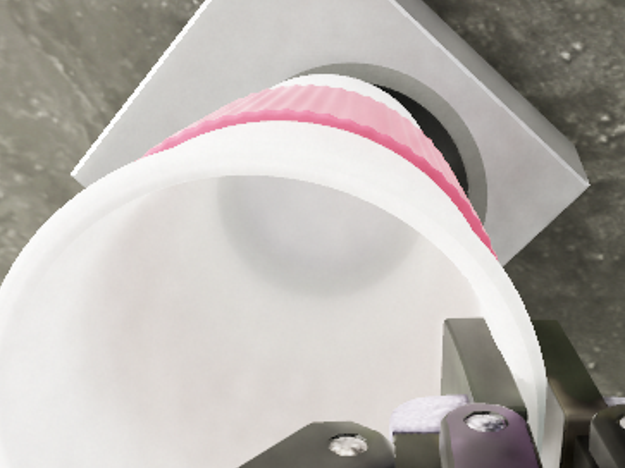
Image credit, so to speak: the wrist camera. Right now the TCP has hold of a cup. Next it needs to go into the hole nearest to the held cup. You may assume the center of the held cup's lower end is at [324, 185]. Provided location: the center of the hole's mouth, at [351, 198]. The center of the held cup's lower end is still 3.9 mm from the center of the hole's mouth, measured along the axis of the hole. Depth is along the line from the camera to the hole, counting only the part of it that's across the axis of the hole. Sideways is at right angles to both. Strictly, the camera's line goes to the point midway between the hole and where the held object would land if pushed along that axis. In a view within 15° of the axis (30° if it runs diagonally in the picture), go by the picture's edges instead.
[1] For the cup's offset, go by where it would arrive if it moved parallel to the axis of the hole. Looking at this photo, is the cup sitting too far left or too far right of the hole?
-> It's sitting too far left.
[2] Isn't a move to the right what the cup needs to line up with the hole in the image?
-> Yes
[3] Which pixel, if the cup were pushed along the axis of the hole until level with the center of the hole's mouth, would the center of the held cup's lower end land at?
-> [326, 182]
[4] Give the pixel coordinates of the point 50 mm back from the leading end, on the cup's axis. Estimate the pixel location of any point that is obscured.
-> [312, 230]
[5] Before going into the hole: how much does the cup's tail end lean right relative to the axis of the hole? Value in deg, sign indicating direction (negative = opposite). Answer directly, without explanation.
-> +4
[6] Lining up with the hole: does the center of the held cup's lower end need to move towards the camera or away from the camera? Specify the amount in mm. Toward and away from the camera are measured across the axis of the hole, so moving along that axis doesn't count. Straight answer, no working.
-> Away, 1.0 mm
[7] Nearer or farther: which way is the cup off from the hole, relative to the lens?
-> Nearer
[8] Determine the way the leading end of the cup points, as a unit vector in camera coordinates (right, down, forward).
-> [0.09, -0.35, 0.93]
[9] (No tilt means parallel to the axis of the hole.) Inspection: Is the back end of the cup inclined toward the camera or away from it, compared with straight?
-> The back end is inclined 3° toward the camera.
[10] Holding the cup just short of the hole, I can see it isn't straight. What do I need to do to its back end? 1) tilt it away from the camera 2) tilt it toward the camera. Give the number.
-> 1
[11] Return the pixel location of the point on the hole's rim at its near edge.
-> [406, 95]
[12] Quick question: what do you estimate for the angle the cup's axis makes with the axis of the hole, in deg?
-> 5 degrees
